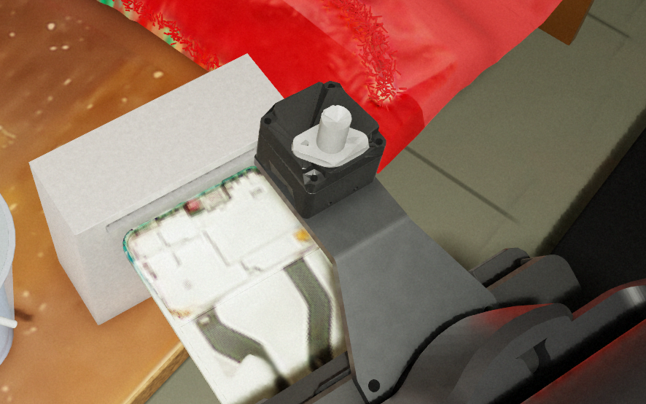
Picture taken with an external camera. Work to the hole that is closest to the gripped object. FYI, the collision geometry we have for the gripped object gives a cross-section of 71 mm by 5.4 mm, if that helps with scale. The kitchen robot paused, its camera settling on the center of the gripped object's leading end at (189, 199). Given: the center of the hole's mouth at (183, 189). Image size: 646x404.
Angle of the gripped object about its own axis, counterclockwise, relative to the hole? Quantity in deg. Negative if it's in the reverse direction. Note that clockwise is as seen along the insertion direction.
-0.7

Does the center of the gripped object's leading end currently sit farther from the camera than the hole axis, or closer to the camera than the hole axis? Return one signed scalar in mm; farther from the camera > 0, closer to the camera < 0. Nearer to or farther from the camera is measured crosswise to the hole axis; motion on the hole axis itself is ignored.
9.0

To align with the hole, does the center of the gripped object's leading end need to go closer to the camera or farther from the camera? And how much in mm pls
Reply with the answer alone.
9.0 mm closer

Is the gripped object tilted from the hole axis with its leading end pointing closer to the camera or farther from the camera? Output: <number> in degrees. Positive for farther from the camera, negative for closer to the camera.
-3.5

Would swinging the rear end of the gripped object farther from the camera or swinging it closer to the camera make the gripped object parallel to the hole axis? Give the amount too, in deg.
3.5° closer

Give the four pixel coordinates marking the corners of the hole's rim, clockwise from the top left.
(105, 225), (258, 145), (257, 154), (107, 234)

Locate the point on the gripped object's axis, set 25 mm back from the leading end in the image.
(222, 246)

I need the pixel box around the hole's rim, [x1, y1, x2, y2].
[105, 145, 258, 234]

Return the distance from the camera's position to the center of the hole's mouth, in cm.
39.4 cm

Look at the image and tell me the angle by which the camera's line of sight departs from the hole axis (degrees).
62.6

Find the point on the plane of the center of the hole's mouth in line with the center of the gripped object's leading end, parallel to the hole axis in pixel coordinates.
(188, 198)

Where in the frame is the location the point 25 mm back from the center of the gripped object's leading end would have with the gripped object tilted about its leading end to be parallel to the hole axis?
(221, 244)

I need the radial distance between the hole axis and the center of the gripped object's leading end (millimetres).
9.0
